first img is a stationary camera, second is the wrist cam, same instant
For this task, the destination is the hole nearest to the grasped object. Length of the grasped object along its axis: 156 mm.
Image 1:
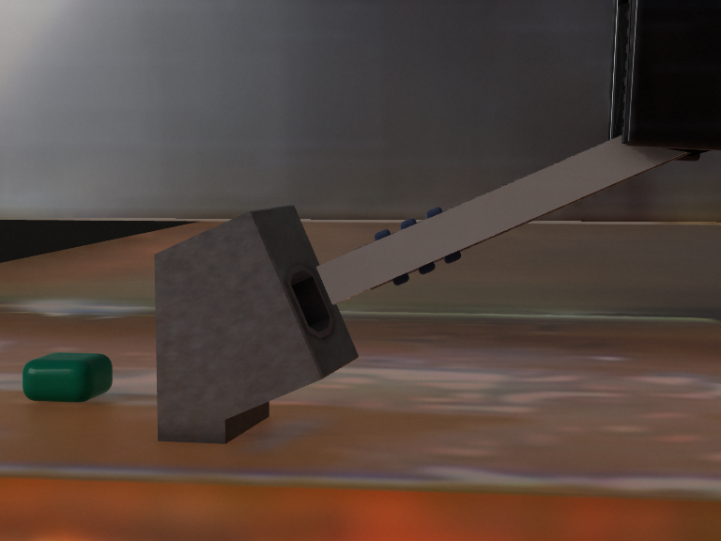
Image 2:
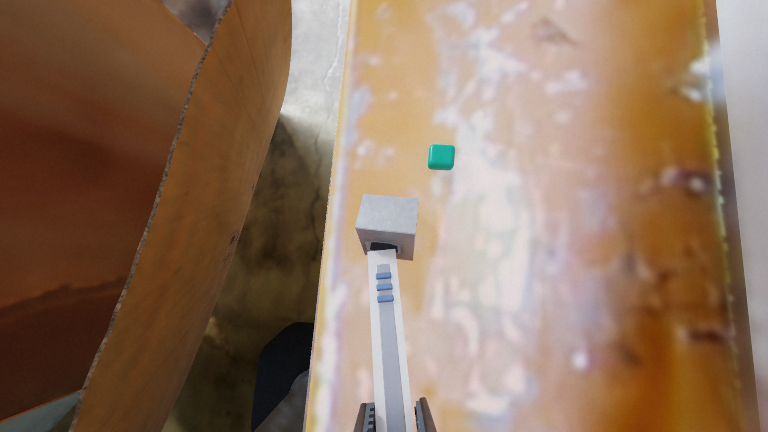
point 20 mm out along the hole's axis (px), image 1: [382, 270]
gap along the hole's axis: 5 mm
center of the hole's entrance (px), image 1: [310, 300]

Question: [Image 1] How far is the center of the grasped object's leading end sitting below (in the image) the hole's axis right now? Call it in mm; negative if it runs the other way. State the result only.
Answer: -2

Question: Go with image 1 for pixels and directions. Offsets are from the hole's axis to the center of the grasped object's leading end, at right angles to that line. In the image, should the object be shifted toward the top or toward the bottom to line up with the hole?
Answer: Toward the bottom
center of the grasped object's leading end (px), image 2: [381, 253]
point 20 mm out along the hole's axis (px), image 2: [378, 275]
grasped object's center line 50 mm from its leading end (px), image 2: [388, 333]

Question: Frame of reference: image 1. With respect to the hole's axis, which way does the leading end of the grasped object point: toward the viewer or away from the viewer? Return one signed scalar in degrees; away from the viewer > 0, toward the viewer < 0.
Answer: -14

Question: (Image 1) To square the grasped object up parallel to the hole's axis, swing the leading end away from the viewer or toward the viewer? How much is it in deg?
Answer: away, 14°
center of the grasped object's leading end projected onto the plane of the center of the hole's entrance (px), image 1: [307, 293]
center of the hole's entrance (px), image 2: [383, 247]
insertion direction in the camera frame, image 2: [0.16, -0.84, 0.52]
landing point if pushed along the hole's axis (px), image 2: [383, 246]
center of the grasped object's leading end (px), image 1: [325, 286]
